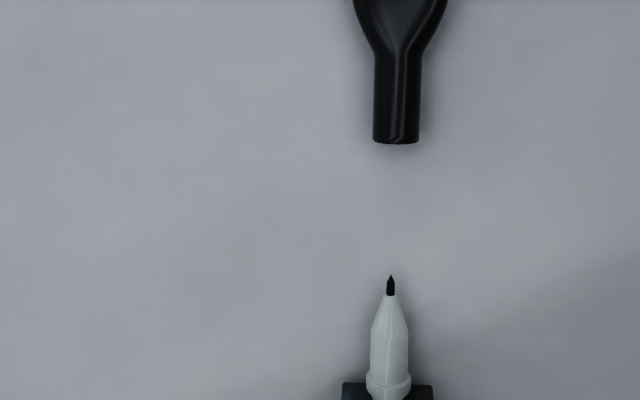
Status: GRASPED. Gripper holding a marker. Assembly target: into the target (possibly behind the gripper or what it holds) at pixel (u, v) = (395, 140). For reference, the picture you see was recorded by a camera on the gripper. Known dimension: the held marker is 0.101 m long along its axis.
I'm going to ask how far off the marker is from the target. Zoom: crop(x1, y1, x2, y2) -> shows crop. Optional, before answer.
crop(250, 10, 640, 400)
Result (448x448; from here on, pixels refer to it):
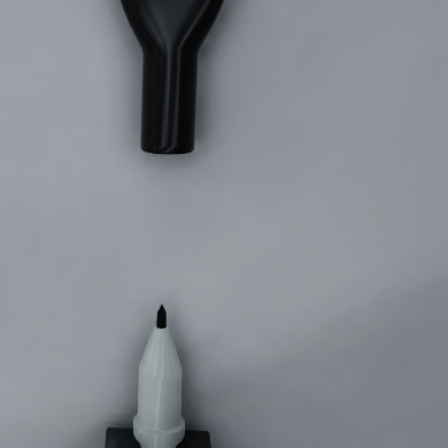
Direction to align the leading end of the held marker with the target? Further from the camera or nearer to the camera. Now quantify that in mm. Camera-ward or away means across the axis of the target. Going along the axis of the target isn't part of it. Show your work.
Leading end at [161, 303], target at [167, 150]
Gap along the axis ≈ 30.4 mm
Pushed straight in, it lands at [166, 150]
Its miss has a component of 0.1 px further from the camera
Scale that way ≈ 0.86 px/mm
Offset = 0.1 / 0.86 = 0.1 mm
=> nearer, 0.1 mm
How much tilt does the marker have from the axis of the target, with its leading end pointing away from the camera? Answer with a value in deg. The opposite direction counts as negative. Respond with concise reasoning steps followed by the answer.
Leading end at [161, 303]
20 mm back along its center line: [159, 395]
If it were straight, that would be at [159, 395]
The difference has a component of 0.3 px nearer to the camera
At about 2.37 px/mm, that's 0.3 / 2.37 = 0.1 mm
Its rear end leans asin(0.1 / 20) = 0° that way
=> 0
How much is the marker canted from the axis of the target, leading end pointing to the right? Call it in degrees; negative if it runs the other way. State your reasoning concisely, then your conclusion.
Leading end at [161, 303]
20 mm back along its center line: [159, 395]
If it were straight, that would be at [159, 395]
The difference has a component of 0.6 px to the right
At about 4.94 px/mm, that's 0.6 / 4.94 = 0.1 mm
Its rear end leans asin(0.1 / 20) = 0° that way
=> 0
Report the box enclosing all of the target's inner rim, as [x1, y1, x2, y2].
[144, 146, 190, 154]
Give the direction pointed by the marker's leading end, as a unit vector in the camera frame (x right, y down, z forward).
[-0.01, -0.97, -0.24]
